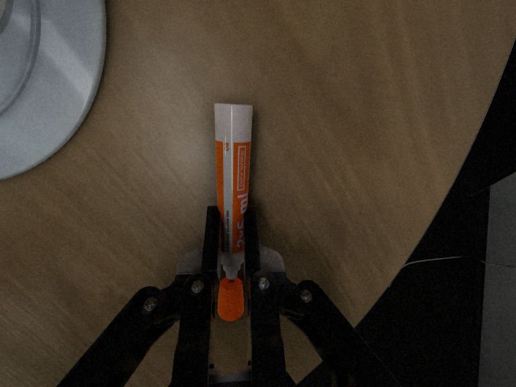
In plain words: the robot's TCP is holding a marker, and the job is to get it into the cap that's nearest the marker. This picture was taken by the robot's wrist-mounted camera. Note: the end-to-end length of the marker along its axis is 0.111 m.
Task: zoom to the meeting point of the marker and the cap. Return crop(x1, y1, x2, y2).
crop(170, 220, 270, 320)
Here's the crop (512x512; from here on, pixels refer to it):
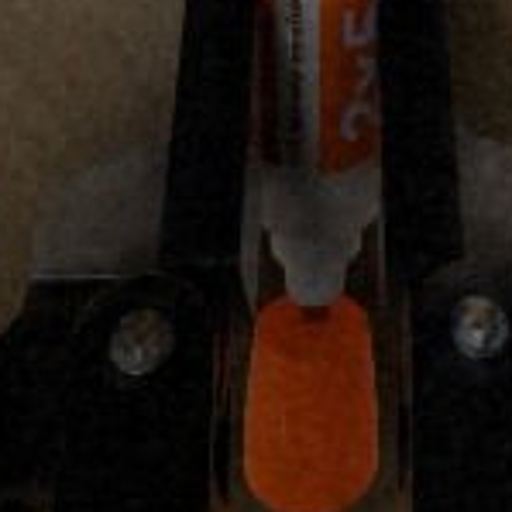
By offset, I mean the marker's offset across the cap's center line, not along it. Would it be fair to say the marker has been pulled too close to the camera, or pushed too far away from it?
pulled
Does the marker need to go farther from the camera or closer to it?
Farther from the camera, by 2.1 mm.
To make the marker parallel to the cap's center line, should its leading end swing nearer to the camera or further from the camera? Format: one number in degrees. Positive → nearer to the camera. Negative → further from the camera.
5
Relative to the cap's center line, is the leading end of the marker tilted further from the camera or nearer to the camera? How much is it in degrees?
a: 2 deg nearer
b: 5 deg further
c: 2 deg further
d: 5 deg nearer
b
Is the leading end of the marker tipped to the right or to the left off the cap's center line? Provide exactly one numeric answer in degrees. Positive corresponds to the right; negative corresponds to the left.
0
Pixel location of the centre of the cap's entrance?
(312, 324)
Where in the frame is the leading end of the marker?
(314, 317)
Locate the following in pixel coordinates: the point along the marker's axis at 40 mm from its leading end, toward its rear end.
(318, 52)
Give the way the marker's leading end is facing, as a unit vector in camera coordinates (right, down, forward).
[-0.05, 0.93, 0.37]
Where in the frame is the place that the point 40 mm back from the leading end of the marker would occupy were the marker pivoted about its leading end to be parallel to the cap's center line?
(319, 38)
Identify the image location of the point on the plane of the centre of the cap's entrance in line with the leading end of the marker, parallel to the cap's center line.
(314, 335)
